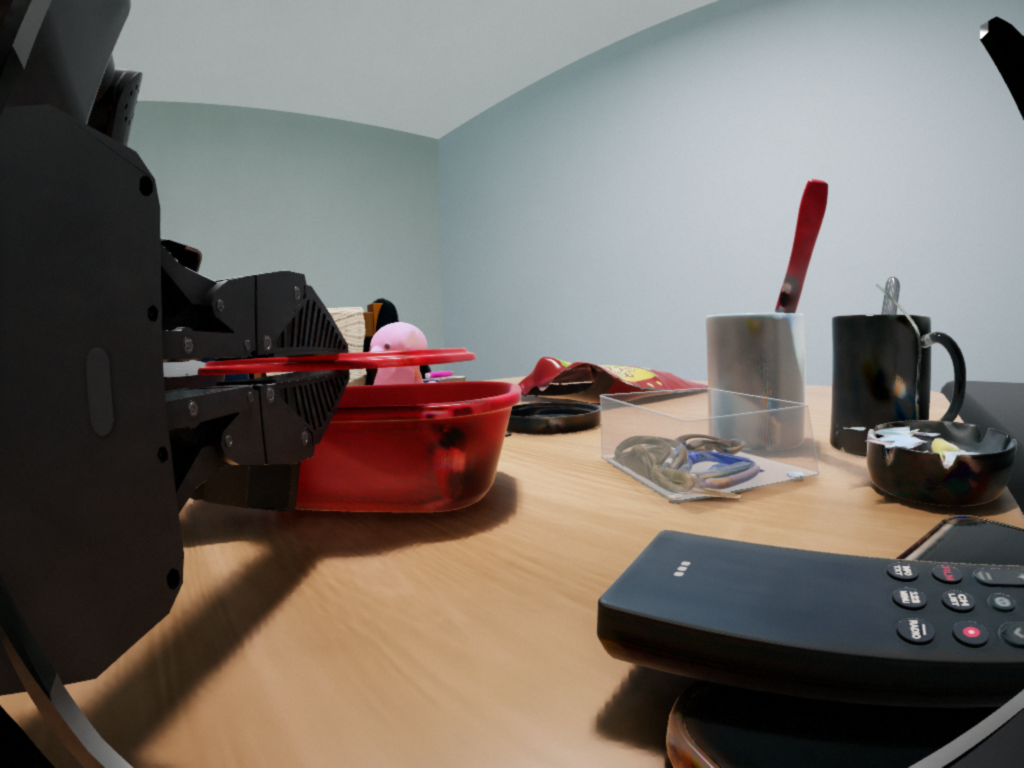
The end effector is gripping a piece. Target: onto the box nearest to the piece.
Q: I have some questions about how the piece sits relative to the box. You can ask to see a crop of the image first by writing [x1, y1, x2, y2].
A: [20, 120, 610, 710]
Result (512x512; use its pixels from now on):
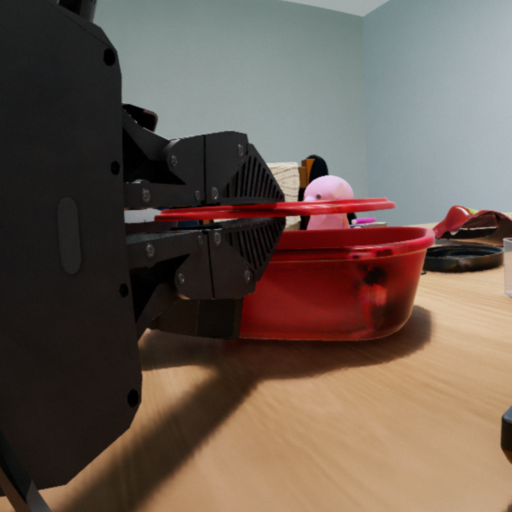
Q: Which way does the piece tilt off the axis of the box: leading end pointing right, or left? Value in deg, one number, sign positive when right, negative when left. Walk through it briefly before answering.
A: Leading end at (271, 213)
10 mm back along its center line: (270, 198)
If it were straight, that would be at (270, 198)
The difference has a component of 0.2 px right
At about 1.53 px/mm, that's 0.2 / 1.53 = 0.1 mm
Its tail end leans asin(0.1 / 10) = 1° that way, so its leading end points left
So: -1
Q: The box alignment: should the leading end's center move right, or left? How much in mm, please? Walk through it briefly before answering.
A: Leading end at (271, 213), box at (308, 237)
Gap along the axis ≈ 16.7 mm
Pushed straight on, it lands at (273, 239)
Its miss has a component of 35.2 px left
Scale that way ≈ 1.53 px/mm
Offset = 35.2 / 1.53 = 23.0 mm
So: 23.0 mm right
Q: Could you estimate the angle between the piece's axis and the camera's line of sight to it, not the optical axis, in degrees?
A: 89
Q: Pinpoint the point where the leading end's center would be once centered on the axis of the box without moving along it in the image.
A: (306, 211)
